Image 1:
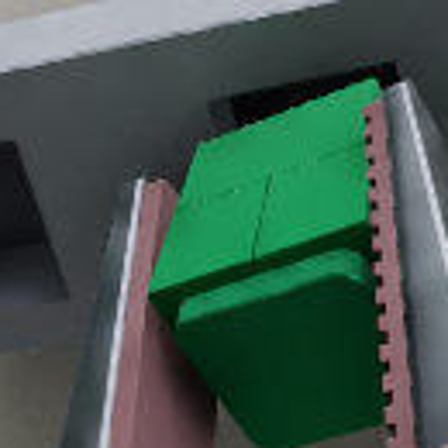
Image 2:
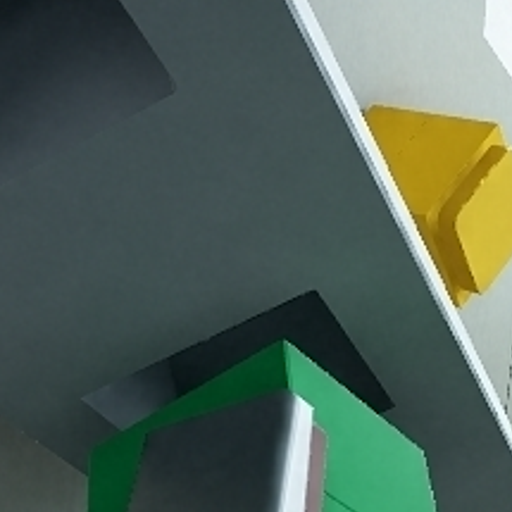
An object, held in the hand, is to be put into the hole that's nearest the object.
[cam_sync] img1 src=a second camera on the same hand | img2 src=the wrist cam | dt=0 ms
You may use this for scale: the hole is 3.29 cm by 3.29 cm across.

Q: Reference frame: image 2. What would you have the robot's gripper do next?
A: Swing the object's rear end 8° right and 5° away from the camera, pivoting on its leading end. Twist it 13° clockwise, as seen from its rear end. Then push it straight in.
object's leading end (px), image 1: (327, 189)
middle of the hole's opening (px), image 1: (323, 168)
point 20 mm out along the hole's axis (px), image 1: (327, 223)
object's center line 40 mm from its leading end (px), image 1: (305, 354)
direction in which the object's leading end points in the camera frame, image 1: [0.06, -0.39, 0.92]
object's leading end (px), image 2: (260, 451)
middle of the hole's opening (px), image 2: (249, 402)
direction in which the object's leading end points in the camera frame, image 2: [-0.09, -0.78, 0.62]
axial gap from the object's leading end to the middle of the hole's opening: 7.6 mm
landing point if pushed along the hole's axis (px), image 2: (248, 404)
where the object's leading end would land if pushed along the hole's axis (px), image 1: (325, 170)
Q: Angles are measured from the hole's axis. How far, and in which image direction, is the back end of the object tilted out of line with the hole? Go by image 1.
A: 6° to the left
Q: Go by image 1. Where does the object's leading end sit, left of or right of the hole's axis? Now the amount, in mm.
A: right, 0.3 mm
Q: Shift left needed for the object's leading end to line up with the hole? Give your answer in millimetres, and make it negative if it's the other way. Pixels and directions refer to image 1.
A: 0.3
